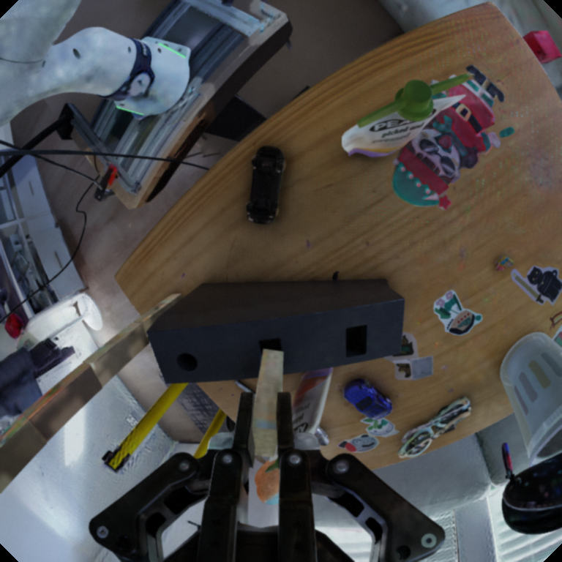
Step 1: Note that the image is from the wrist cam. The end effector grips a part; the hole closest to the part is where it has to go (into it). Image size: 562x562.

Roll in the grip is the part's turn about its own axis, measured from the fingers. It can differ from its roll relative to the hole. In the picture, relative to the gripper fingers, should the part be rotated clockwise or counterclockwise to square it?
It should be rotated counterclockwise.
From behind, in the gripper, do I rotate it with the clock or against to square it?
against
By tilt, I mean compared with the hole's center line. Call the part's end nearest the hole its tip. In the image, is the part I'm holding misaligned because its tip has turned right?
Yes
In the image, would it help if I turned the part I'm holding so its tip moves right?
No
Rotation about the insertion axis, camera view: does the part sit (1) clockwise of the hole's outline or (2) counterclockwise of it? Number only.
1
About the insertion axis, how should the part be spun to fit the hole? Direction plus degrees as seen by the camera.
CCW 15°
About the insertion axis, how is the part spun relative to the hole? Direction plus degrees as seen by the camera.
CW 15°
